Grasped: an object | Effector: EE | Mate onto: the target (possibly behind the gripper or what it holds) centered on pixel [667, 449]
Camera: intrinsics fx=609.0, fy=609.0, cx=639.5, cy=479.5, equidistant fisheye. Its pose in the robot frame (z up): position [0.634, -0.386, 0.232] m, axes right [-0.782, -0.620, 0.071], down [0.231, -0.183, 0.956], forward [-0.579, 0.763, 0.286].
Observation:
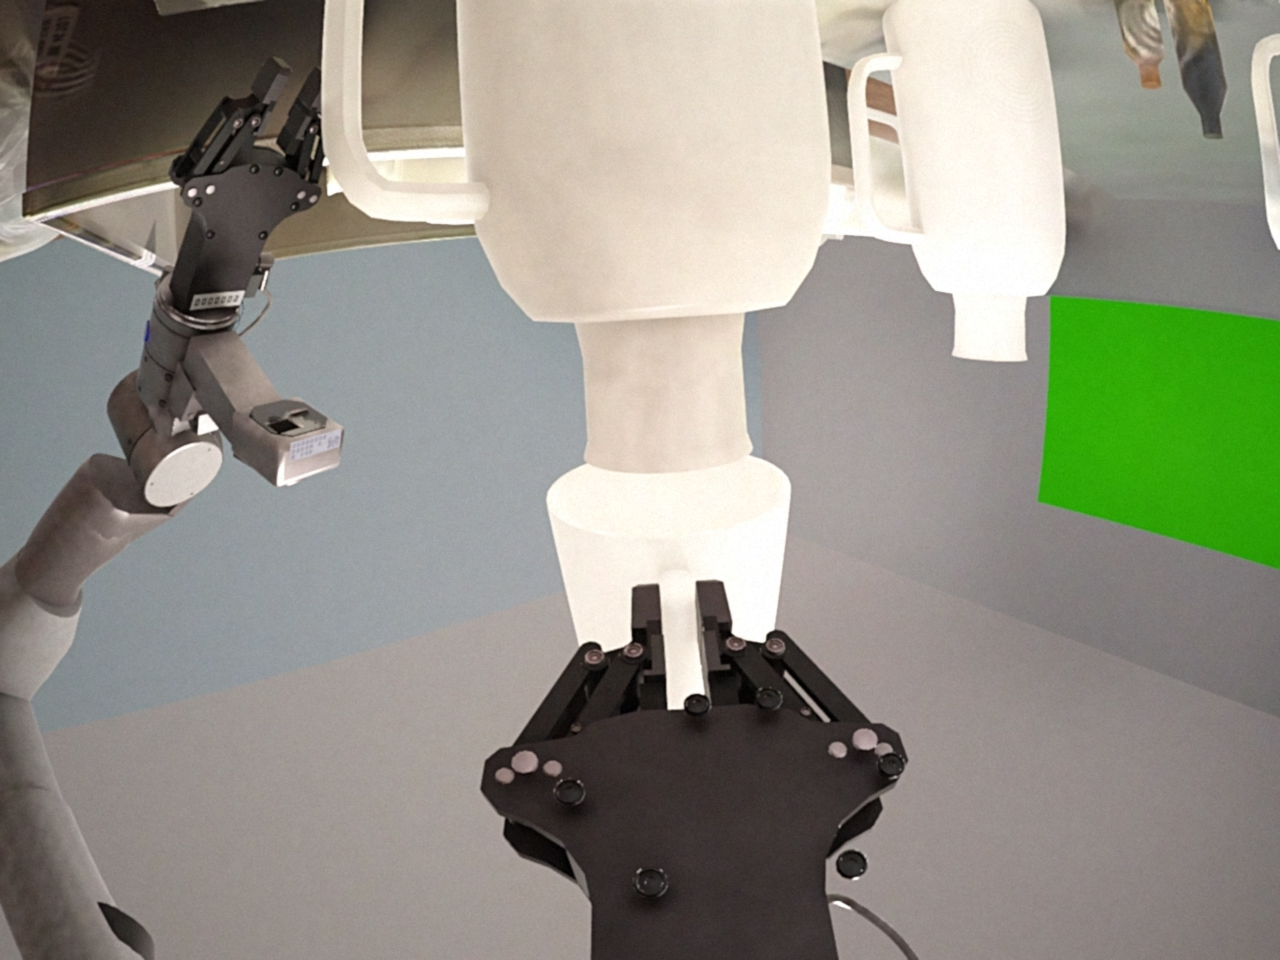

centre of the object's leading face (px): (668, 485)
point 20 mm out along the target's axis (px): (670, 501)
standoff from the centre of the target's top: 13.7 mm
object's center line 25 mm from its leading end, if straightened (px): (671, 546)
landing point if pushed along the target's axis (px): (665, 449)

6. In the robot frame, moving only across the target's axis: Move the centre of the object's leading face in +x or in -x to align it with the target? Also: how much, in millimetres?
0.2 mm -x

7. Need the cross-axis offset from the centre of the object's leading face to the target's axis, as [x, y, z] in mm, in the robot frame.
[-0.2, -0.8, 0.0]

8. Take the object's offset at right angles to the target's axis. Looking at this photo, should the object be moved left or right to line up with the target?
It should be moved right.

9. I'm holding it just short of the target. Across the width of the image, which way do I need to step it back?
To the right.

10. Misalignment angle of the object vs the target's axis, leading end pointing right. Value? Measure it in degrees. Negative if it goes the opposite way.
0

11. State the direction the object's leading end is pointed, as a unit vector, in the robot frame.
[0.04, -0.05, -1.00]

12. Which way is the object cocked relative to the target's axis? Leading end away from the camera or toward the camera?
toward

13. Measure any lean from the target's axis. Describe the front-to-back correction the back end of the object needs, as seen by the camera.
Leaning toward the camera
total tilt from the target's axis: 4°
